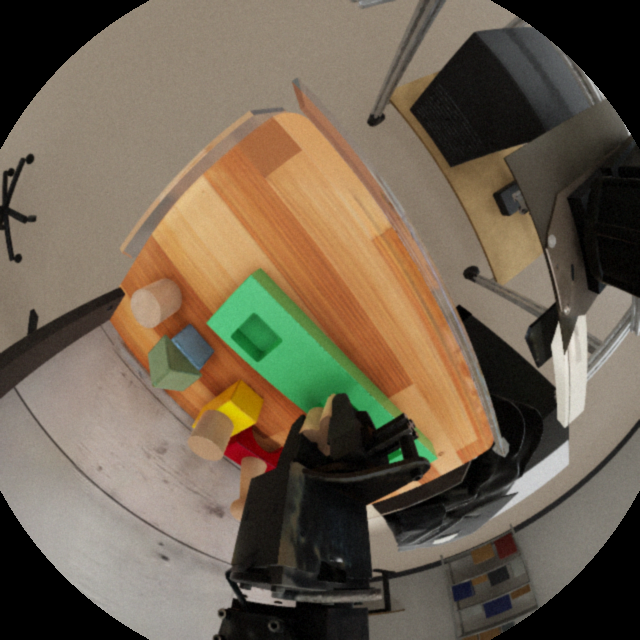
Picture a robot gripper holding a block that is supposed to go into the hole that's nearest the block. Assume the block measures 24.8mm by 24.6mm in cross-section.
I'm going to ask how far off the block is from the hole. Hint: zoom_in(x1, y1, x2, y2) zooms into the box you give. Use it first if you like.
zoom_in(260, 330, 420, 490)
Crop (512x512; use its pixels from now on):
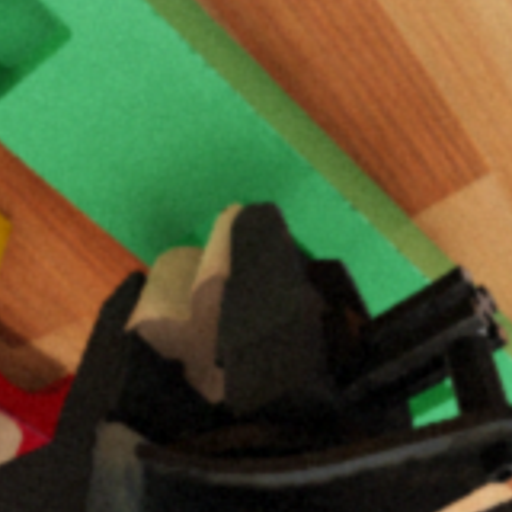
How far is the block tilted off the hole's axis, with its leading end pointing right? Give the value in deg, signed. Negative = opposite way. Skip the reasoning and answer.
9
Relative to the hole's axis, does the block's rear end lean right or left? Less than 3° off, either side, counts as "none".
Left
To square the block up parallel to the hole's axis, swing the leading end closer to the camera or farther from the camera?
Closer
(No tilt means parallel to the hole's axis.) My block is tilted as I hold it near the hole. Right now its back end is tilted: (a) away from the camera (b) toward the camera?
b
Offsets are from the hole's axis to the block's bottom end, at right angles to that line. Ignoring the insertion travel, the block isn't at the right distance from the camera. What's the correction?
Move it farther from the camera.
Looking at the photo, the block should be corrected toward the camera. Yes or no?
No
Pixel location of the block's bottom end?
[233, 270]
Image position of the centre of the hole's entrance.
[239, 255]
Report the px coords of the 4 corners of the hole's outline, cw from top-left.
[160, 250], [247, 193], [318, 258], [233, 308]
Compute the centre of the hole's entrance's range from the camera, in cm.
18.9 cm
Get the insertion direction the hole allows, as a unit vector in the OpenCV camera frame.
[0.03, -0.38, 0.92]
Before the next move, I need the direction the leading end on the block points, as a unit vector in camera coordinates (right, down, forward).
[0.19, -0.21, 0.96]
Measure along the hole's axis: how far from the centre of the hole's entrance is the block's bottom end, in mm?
17.4 mm
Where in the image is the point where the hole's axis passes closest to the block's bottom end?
[241, 308]
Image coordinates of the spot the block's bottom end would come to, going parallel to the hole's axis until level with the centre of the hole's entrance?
[232, 217]
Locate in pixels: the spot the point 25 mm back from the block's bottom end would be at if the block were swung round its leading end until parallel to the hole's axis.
[234, 362]
